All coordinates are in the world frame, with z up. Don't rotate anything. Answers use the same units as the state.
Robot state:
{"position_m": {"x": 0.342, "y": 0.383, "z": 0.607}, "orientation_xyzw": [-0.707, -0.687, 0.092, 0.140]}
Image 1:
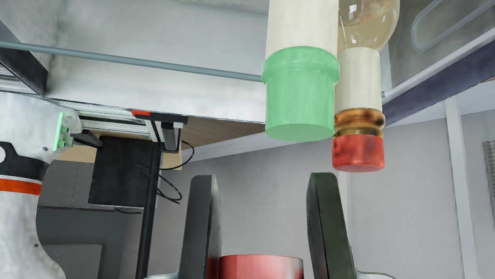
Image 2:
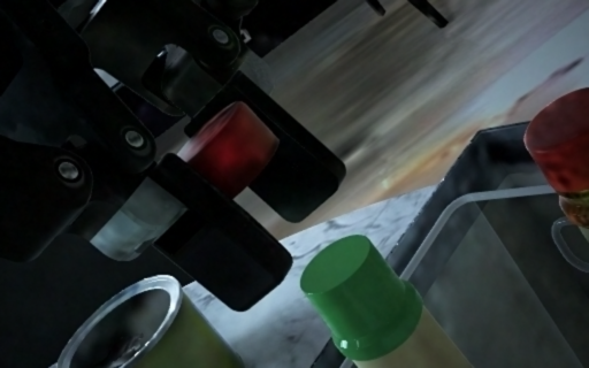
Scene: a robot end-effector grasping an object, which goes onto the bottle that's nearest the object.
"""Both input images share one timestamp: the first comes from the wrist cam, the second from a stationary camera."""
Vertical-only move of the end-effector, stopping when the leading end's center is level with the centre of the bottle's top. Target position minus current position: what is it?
{"x": 0.000, "y": 0.000, "z": -0.038}
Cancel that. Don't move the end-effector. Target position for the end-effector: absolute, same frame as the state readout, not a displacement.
{"x": 0.342, "y": 0.383, "z": 0.607}
